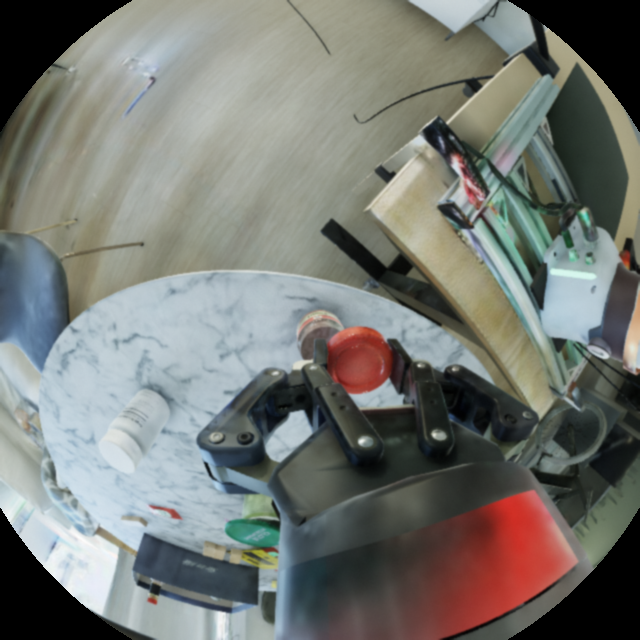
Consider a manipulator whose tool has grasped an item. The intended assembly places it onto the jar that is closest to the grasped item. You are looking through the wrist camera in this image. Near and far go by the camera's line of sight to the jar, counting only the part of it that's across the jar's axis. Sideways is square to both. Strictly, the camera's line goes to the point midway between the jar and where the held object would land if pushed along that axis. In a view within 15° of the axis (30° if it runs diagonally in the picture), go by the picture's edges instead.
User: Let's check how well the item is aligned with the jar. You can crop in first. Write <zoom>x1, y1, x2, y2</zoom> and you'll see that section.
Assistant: <zoom>280, 280, 420, 420</zoom>
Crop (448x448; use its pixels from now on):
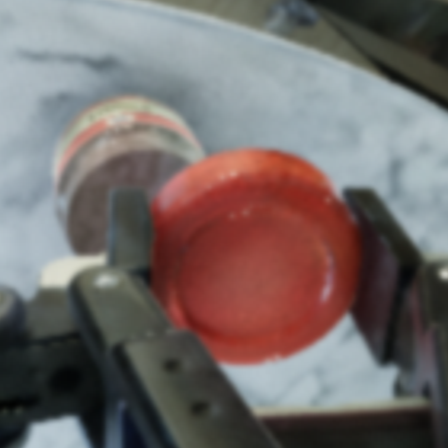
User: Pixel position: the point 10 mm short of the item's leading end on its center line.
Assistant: (253, 271)
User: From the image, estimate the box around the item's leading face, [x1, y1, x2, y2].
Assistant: [139, 147, 350, 331]
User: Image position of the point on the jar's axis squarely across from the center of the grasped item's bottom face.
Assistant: (170, 307)
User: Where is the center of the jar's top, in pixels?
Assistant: (143, 222)
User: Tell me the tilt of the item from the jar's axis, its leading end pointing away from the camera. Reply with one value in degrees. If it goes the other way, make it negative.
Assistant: -3
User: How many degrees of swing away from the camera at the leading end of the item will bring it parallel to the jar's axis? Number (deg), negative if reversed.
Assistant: 3
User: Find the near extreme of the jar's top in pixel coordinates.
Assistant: (112, 156)
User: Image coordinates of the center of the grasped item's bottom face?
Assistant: (246, 245)
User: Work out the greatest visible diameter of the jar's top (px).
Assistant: 154 px
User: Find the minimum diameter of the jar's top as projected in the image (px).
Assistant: 139 px
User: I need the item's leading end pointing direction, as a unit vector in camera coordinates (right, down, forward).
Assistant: [0.00, -0.38, 0.92]
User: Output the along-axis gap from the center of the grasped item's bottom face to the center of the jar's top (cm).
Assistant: 4.47 cm
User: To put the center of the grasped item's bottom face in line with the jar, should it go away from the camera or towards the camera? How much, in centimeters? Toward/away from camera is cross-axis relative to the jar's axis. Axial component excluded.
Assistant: Away, 0.60 cm
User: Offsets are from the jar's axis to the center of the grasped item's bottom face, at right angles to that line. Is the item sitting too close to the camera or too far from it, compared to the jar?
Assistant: Too close
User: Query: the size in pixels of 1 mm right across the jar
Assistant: 3.9
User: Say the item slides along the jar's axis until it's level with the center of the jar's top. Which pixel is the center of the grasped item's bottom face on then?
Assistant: (204, 172)
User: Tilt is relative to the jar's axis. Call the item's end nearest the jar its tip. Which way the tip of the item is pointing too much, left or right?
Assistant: It points too much to the right.
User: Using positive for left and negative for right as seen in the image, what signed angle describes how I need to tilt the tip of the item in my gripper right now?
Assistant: 8°
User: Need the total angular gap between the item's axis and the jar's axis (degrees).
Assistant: 9 deg
